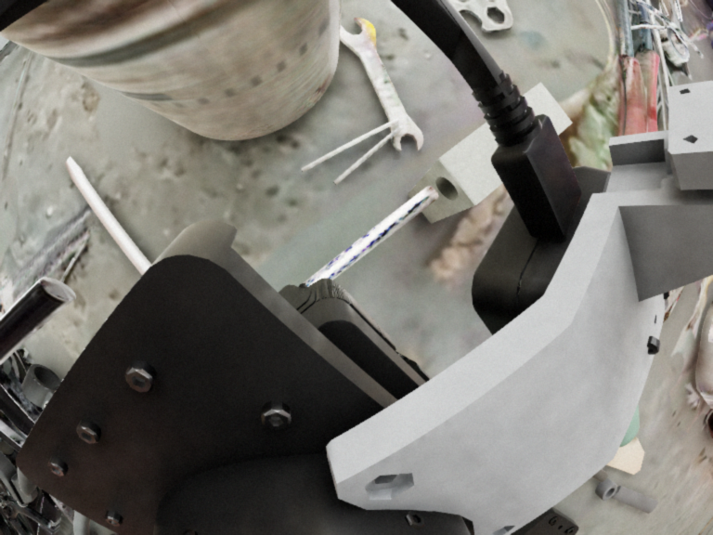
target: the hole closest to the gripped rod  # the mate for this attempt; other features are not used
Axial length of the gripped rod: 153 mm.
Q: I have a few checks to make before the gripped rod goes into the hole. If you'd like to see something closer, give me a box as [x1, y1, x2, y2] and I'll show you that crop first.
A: [320, 140, 480, 300]
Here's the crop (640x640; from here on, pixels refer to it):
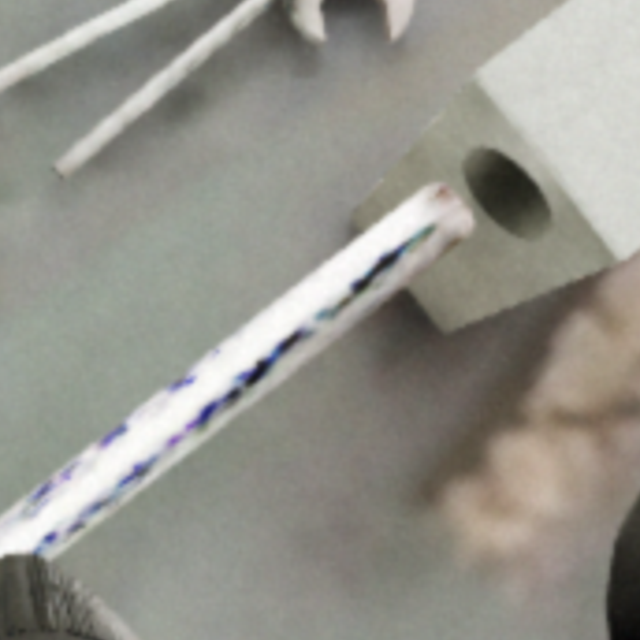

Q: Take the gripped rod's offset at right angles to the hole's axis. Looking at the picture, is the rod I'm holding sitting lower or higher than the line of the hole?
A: higher

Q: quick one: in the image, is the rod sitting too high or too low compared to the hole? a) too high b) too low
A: a

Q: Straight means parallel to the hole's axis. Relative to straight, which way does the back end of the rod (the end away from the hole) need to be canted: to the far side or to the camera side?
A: Camera side

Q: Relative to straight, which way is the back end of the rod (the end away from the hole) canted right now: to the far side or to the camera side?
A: Far side
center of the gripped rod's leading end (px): (454, 206)
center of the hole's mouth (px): (506, 194)
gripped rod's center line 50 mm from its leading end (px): (50, 518)
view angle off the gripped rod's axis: 79°
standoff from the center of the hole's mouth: 4.7 mm
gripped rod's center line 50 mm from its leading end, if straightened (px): (50, 530)
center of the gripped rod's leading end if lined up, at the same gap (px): (470, 223)
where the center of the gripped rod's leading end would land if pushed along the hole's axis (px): (489, 178)
